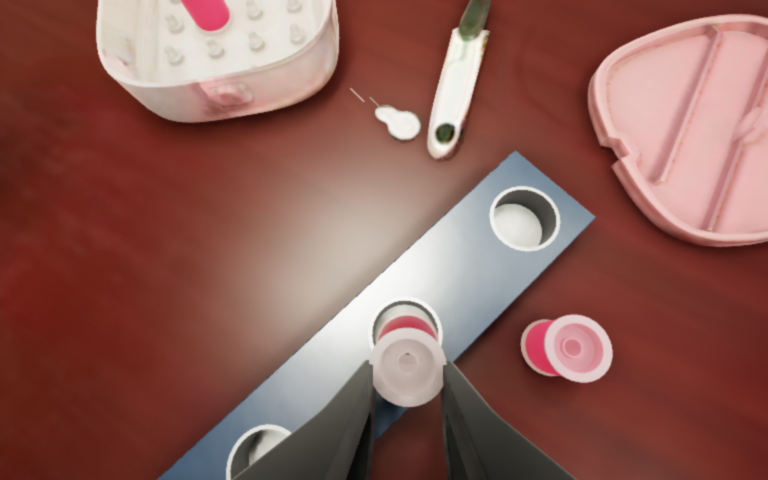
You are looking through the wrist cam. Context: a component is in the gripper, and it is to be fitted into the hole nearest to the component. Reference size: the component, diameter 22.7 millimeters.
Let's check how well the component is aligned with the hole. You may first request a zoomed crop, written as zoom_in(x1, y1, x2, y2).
zoom_in(340, 270, 500, 430)
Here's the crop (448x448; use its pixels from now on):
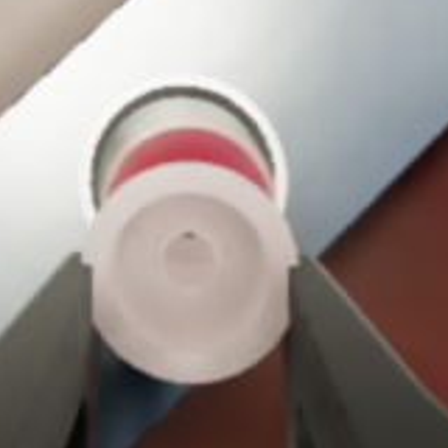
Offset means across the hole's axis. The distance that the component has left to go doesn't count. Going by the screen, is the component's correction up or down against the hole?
The correction is up on the screen.
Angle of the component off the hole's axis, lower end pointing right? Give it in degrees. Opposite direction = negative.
1
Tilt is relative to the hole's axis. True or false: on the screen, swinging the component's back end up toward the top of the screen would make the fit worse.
False
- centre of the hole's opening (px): [182, 178]
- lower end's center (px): [188, 201]
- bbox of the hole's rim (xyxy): [89, 85, 275, 277]
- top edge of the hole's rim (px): [180, 84]
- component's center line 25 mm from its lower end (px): [189, 265]
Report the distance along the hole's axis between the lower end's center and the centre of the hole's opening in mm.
Can't tell exactly when looking along the axis: roughly 3 to 18 mm. A side view would settle it.
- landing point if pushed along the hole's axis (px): [188, 201]
